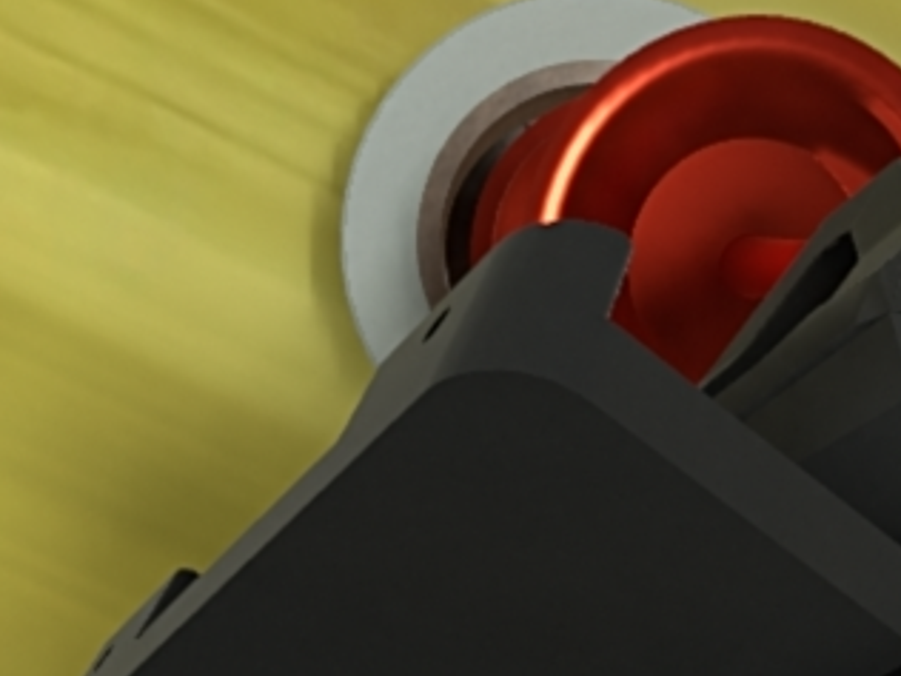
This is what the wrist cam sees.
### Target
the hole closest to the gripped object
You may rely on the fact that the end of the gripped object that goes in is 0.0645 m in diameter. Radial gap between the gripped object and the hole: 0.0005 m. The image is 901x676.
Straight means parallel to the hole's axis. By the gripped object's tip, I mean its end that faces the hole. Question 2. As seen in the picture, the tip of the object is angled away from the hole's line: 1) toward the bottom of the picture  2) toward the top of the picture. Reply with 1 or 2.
2
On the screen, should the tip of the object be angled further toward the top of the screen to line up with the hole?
No
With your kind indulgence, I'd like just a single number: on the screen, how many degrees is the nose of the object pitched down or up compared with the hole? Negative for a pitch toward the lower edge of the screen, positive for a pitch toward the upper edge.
+4.3°
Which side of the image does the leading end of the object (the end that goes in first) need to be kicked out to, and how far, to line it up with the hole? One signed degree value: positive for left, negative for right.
-8.9°
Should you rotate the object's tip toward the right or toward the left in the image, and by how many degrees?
Toward the right, 8.9°
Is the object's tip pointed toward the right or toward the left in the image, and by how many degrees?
Toward the left, 8.9°
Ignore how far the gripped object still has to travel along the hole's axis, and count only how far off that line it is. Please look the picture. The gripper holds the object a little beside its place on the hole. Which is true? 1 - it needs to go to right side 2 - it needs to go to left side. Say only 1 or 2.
2
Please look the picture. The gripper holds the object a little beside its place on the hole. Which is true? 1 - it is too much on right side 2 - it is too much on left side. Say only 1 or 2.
1
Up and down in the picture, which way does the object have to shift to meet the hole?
Up
